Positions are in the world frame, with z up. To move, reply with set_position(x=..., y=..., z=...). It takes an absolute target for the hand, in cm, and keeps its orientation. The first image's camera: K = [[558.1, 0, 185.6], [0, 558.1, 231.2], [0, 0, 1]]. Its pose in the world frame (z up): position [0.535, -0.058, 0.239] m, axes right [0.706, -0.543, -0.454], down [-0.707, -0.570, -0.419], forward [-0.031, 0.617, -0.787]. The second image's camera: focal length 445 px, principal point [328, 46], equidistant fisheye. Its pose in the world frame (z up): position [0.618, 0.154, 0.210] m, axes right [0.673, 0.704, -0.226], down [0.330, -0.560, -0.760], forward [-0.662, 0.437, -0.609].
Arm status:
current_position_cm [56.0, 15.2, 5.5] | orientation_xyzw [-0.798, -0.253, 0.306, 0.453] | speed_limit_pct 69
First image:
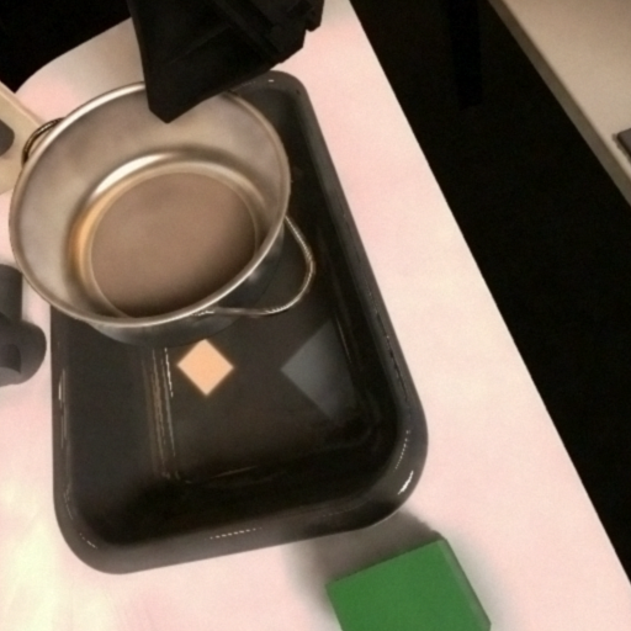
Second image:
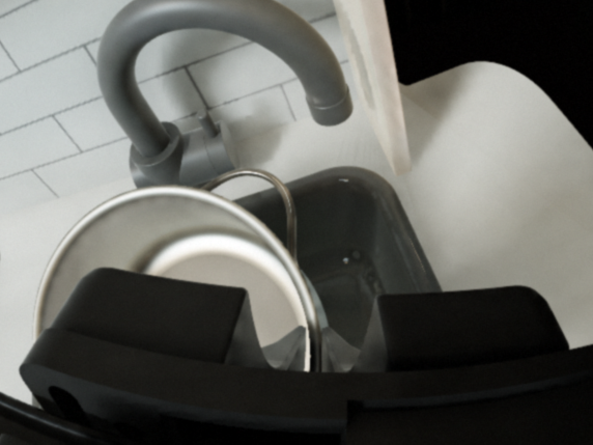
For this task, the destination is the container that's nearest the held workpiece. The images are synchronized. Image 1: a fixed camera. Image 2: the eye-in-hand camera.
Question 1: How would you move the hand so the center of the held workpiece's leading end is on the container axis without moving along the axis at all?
set_position(x=55.0, y=14.0, z=5.5)
